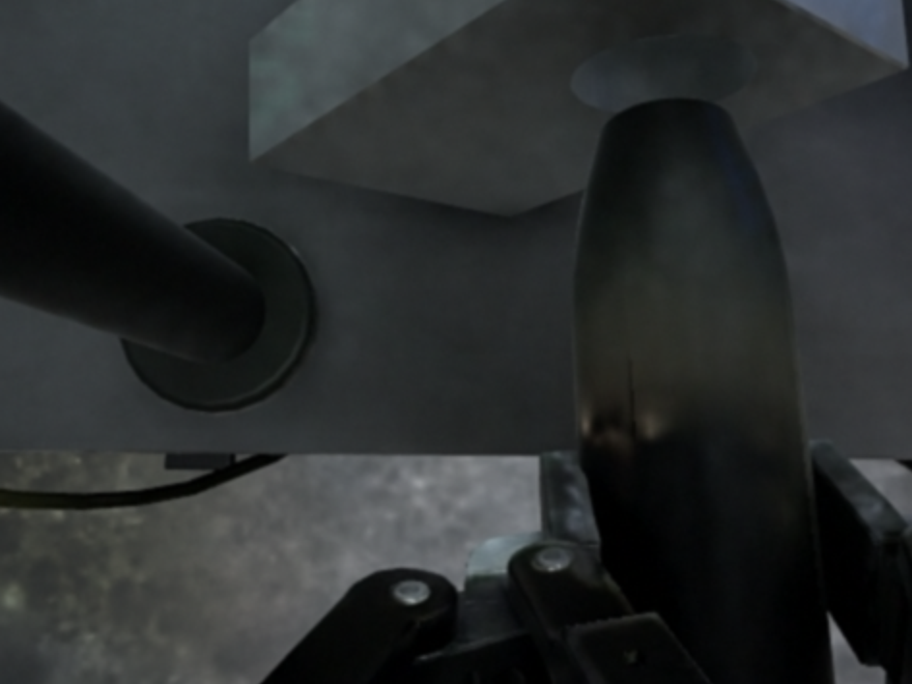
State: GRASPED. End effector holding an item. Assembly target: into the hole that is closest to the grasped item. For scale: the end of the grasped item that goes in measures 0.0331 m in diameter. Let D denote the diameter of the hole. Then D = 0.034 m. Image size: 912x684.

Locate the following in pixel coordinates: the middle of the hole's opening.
(663, 78)
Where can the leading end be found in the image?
(665, 124)
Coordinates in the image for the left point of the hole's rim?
(571, 88)
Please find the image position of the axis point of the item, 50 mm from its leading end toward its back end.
(686, 390)
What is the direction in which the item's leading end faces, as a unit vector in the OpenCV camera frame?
[-0.04, -0.97, 0.22]
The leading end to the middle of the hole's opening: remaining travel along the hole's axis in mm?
8.2 mm
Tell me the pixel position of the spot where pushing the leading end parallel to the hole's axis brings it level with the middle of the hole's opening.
(662, 82)
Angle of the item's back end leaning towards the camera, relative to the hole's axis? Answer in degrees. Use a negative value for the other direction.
+5
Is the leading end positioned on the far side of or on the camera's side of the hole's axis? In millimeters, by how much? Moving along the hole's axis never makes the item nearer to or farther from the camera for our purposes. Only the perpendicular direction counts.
far side, 2.0 mm
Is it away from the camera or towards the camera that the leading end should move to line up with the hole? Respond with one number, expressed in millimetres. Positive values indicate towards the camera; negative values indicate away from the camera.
+2.0
